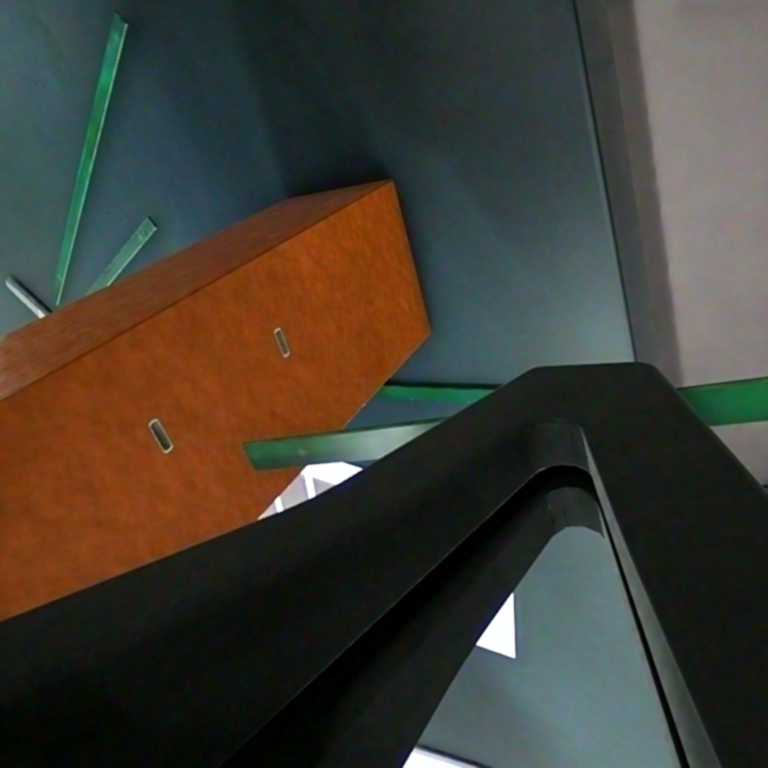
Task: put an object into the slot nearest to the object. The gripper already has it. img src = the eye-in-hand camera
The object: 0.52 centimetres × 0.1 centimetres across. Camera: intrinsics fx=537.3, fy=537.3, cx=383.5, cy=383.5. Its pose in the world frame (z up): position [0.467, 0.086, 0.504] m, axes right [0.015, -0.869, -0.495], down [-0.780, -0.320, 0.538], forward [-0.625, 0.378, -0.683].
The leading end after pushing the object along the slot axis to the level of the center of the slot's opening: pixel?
x=160, y=439
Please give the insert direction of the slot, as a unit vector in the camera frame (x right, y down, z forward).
[-0.83, -0.05, 0.56]
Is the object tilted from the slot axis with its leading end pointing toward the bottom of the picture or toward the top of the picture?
Down
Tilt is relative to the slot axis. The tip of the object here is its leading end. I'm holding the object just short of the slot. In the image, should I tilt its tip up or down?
Up
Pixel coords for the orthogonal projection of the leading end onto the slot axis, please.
x=251, y=452
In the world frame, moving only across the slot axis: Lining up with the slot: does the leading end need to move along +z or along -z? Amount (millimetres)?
0.5 mm -z
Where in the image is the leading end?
x=250, y=456
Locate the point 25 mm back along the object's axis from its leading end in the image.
x=403, y=439
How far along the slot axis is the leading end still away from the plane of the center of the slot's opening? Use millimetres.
22.6 mm
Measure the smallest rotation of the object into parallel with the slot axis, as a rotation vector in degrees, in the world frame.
[-14, -5, -4]
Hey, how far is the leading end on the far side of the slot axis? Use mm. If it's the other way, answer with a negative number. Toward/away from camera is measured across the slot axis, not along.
0.0
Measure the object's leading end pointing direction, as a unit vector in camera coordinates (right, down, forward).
[-0.90, 0.14, 0.40]
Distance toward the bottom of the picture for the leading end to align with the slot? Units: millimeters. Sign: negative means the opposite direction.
-0.7
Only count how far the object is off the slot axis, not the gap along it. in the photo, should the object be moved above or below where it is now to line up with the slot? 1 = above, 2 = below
1
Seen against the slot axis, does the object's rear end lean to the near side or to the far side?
Far side
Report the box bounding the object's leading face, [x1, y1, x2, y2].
[241, 442, 258, 470]
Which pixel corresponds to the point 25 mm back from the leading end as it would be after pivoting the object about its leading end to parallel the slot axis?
x=389, y=482
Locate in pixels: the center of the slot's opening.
x=160, y=436
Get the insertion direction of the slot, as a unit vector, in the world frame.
[-0.32, 0.95, 0.00]
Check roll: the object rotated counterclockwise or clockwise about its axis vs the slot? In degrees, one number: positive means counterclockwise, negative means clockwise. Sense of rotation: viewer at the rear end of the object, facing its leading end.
0
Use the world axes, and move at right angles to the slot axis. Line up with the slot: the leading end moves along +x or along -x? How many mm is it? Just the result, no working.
0.4 mm +x
